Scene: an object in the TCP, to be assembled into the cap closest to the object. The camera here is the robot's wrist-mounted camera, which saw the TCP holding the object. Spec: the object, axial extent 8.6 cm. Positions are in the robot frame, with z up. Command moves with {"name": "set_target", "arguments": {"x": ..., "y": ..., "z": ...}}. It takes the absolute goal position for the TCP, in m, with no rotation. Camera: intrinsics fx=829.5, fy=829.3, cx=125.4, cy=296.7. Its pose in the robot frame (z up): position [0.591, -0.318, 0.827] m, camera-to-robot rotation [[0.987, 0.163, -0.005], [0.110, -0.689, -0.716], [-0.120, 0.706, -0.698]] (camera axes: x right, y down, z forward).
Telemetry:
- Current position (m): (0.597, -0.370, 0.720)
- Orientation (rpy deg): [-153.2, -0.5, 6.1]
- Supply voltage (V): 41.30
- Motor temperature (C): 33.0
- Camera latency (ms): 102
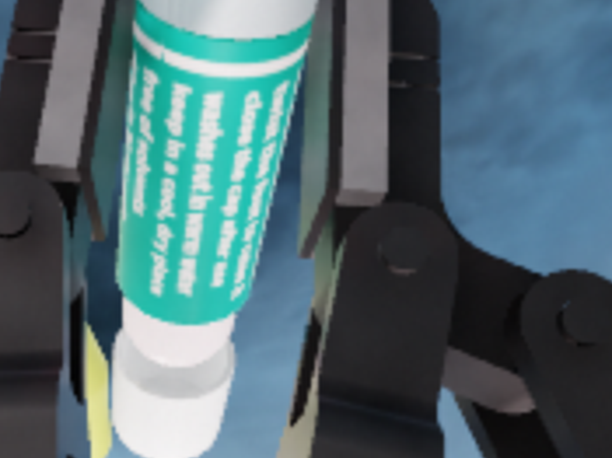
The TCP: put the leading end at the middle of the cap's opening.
{"name": "set_target", "arguments": {"x": 0.598, "y": -0.378, "z": 0.718}}
